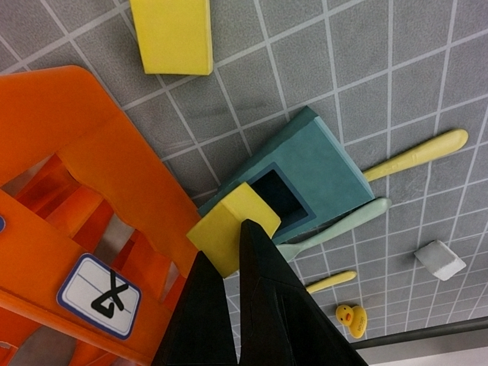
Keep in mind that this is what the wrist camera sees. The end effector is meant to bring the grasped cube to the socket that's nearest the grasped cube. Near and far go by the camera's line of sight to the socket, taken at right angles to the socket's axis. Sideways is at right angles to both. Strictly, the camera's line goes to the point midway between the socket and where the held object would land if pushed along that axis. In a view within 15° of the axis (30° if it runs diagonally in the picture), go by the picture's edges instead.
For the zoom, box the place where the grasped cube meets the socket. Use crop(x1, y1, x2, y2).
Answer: crop(180, 140, 350, 310)
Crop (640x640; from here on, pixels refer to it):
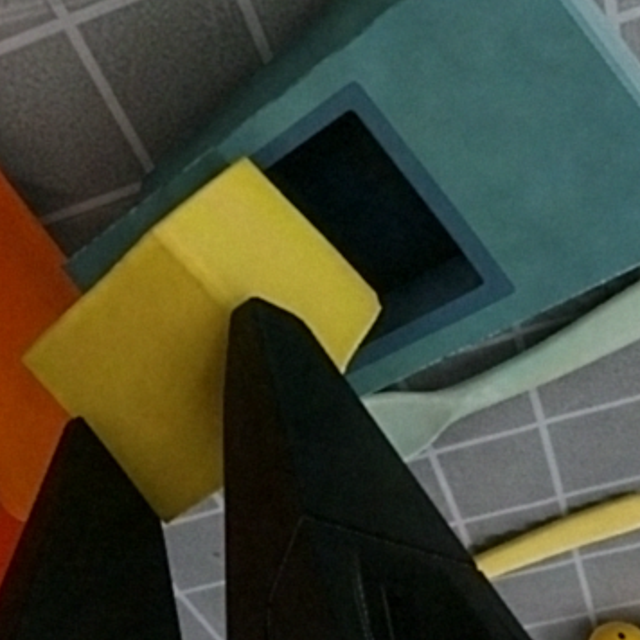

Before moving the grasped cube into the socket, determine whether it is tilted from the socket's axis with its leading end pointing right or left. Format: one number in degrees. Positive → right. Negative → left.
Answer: -1

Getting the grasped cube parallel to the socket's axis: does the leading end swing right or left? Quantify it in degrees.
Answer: 1° right

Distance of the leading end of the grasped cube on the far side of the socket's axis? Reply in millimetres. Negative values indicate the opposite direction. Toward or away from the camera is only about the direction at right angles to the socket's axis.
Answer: 14.1

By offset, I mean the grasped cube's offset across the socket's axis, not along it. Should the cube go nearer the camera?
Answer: Yes

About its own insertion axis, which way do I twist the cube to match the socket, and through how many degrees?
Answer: Clockwise, through 6 degrees.

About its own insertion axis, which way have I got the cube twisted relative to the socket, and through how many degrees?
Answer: Counterclockwise, through 6 degrees.

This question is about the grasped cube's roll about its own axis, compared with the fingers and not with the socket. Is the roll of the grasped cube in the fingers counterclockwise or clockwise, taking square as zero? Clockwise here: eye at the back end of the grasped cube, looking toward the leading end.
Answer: Counterclockwise

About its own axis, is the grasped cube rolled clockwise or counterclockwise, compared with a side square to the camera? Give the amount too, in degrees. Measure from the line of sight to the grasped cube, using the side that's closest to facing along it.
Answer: 10° clockwise
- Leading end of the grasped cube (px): (249, 281)
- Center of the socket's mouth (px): (334, 247)
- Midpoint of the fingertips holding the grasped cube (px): (179, 374)
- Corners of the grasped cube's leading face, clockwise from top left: (128, 264), (245, 151), (386, 301), (252, 397)
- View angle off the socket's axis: 30°
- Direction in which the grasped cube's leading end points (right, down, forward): [0.37, -0.32, 0.87]

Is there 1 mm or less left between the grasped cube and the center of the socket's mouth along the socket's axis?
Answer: No
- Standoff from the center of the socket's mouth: 4.0 mm
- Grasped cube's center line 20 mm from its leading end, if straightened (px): (200, 339)
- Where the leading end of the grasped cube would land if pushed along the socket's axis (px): (257, 272)
